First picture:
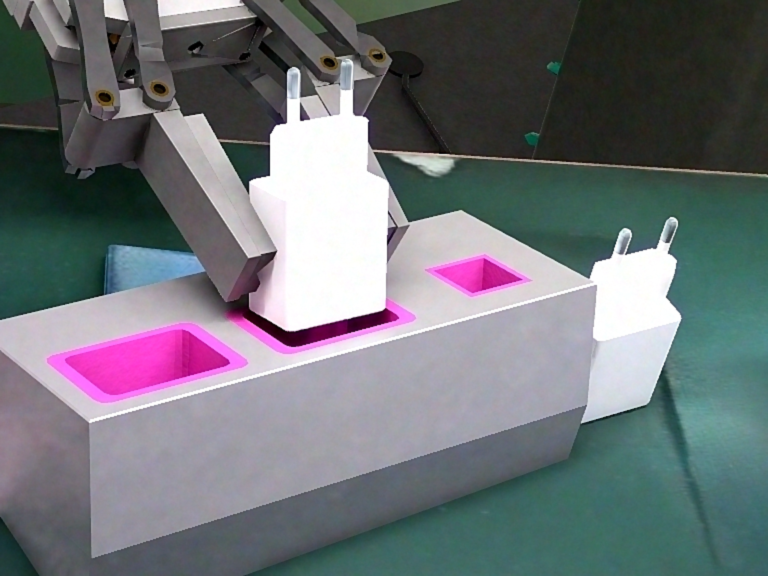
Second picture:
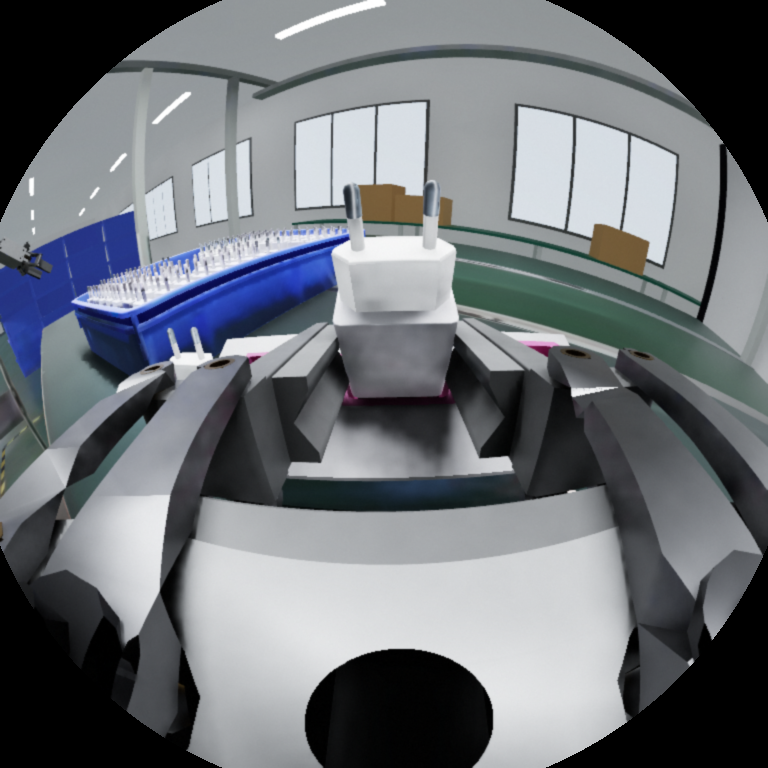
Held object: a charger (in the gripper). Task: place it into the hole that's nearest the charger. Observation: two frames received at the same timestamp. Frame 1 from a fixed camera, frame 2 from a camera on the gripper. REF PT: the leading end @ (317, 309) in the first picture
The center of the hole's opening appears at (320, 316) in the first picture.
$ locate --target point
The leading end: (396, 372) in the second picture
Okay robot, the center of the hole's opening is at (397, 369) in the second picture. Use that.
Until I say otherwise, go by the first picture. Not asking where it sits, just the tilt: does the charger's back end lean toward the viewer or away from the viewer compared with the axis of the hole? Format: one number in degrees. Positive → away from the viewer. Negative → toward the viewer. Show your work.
If it were straight, the charger would be seen about 65° from end-on
It's seen about 69° from end-on
Its back end leans 69 - 65 = 4° away from the viewer, so its leading end points toward the viewer
Final answer: 4
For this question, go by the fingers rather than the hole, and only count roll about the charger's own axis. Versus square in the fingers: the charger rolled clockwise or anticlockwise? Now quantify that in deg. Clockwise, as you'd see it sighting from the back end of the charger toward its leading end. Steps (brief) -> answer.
Across its leading end, its midline runs from (266, 321) to (366, 298)
Square in the fingers, that would run from (266, 321) to (365, 298)
So it's rolled about 0°
Final answer: 0 deg
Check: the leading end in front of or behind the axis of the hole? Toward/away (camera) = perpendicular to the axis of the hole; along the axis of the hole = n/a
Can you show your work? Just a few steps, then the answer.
The first picture: leading end at (317, 309), hole at (320, 316)
The second picture: leading end at (396, 372), hole at (397, 369)
Let g be the gap along the axis, d the offset away from the first picture's camera, and s the offset to the right in the first picture
s ≈ -1.2 mm
In the first picture it looks 2.0 mm out along the axis: 0.91 g + 0.42 d = 2.0
In the second picture it looks -1.5 mm out along the axis: 0.62 g - 0.66 d + 0.41 s = -1.5
Solving: g = 1.0 mm, d = 2.5 mm
Final answer: Behind
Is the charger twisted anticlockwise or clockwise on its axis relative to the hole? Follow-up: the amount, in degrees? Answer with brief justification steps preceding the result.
Across its leading end, its midline runs from (266, 321) to (366, 298)
Matched to the hole, that would run from (266, 321) to (365, 298)
So it's rolled about 1° clockwise
Final answer: 1 deg clockwise
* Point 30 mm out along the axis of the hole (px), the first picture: (323, 227)
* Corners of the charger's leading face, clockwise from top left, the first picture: (245, 308), (344, 286), (388, 310), (288, 333)
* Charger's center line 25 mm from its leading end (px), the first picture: (318, 234)
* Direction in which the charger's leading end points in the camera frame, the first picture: [-0.02, 0.94, 0.35]
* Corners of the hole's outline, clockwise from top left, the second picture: (351, 345), (441, 344), (449, 397), (346, 398)
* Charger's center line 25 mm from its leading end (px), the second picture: (395, 333)
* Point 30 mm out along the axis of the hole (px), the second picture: (398, 317)
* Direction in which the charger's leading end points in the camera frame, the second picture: [0.05, 0.54, 0.84]
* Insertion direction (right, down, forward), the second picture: [0.02, 0.58, 0.81]
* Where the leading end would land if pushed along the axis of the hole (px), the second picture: (396, 374)
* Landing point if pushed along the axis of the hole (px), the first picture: (317, 312)
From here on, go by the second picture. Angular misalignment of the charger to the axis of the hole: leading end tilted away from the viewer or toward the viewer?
Away
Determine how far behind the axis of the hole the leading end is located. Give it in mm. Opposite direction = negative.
-2.7
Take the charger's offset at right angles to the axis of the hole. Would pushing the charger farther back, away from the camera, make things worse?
No
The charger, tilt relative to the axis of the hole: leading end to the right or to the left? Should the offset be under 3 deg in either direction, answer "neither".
neither
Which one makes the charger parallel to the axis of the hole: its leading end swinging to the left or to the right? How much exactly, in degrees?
1 deg left
